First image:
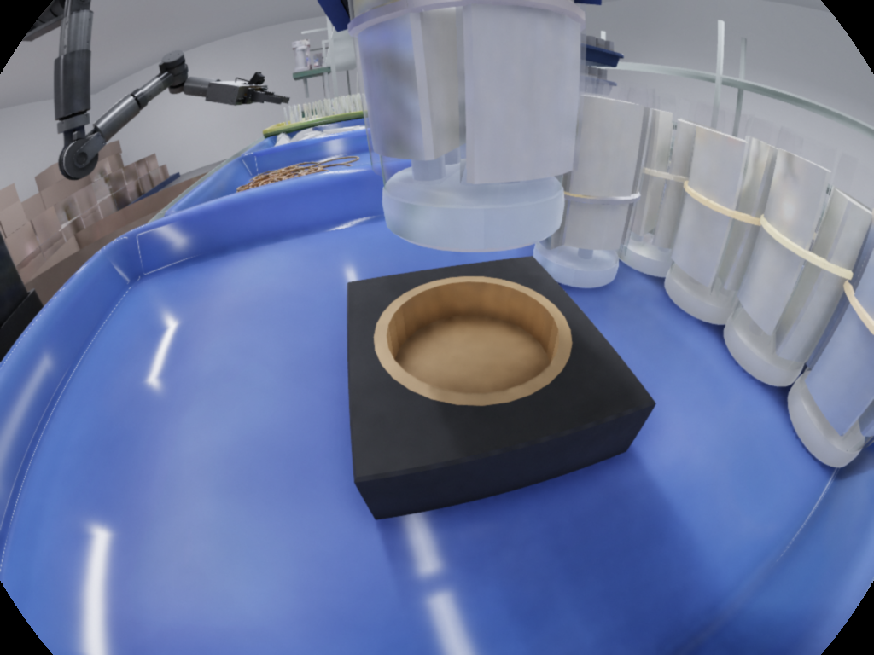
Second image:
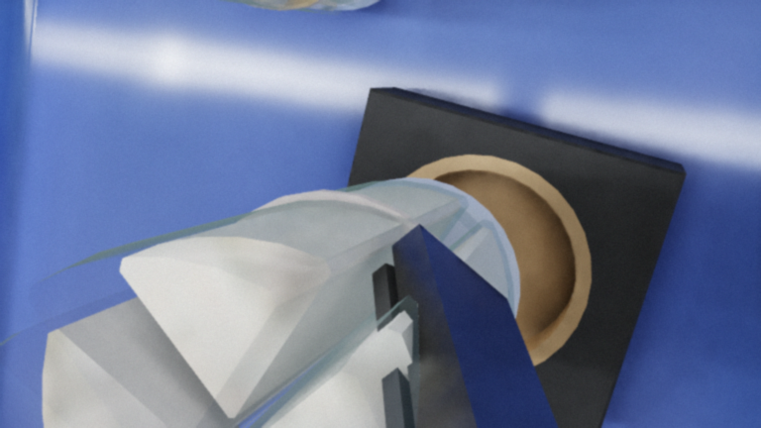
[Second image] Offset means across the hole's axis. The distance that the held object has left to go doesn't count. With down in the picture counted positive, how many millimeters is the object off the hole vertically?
-3.1 mm

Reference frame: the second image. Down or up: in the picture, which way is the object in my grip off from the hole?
up

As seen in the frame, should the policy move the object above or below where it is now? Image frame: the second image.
Below

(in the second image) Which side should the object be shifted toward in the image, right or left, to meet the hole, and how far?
Right, 5.4 mm

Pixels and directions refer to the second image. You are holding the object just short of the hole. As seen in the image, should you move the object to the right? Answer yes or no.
Yes
